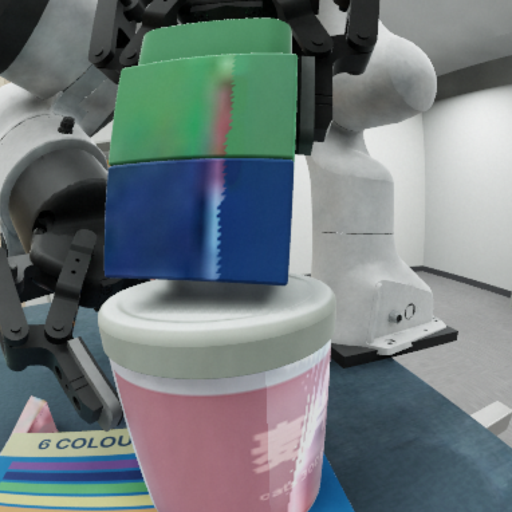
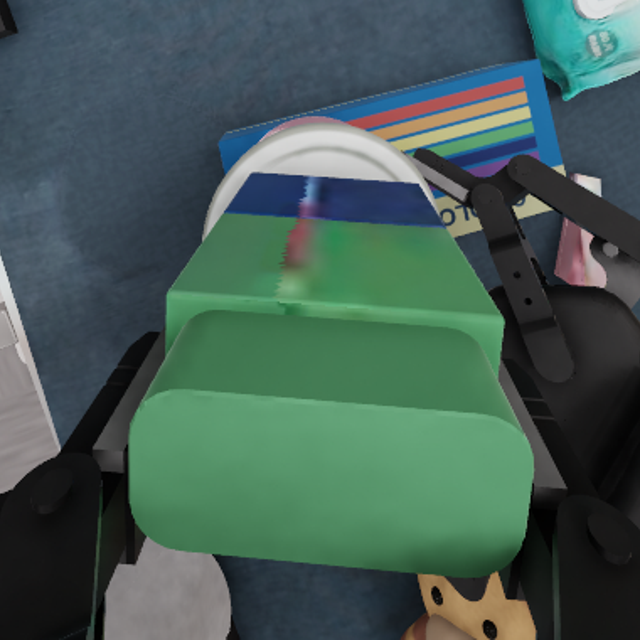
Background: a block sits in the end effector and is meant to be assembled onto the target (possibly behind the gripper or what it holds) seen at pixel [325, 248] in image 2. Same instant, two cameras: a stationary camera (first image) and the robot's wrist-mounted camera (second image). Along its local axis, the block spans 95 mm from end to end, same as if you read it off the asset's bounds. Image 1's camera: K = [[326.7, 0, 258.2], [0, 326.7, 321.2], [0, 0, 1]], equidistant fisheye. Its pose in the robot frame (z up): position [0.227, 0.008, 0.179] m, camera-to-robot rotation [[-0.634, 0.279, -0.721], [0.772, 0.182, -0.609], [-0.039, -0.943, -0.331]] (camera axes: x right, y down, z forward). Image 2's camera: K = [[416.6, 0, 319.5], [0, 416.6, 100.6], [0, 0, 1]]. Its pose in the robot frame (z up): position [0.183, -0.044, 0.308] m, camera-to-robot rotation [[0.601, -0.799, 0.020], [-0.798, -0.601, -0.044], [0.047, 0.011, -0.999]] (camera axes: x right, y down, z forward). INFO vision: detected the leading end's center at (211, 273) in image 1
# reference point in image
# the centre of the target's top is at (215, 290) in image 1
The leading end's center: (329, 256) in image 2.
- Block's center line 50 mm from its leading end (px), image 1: (217, 149)
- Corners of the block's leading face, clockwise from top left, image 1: (103, 278), (167, 266), (288, 271), (287, 286)
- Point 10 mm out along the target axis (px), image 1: (213, 265)
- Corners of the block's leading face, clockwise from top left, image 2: (250, 170), (419, 182), (405, 339), (244, 326)
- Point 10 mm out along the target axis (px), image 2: (326, 258)
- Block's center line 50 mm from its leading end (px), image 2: (326, 355)
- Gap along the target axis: 6.8 mm
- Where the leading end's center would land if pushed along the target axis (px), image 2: (328, 249)
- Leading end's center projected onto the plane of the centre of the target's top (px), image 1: (212, 289)
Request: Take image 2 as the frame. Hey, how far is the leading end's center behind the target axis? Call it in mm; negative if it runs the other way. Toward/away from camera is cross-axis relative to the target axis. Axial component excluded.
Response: 0.8
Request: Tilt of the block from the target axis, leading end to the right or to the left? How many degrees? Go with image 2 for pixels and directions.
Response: Right, 6°
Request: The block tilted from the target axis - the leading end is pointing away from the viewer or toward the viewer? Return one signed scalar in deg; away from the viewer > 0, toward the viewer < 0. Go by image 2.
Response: -5
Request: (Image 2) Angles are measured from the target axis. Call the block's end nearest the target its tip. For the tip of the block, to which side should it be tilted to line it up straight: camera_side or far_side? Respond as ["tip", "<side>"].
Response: ["tip", "far_side"]
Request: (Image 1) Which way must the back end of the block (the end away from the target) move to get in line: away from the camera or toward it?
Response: Toward it
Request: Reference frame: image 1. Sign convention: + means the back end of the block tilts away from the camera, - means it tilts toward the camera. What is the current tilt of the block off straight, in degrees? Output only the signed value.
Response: +5
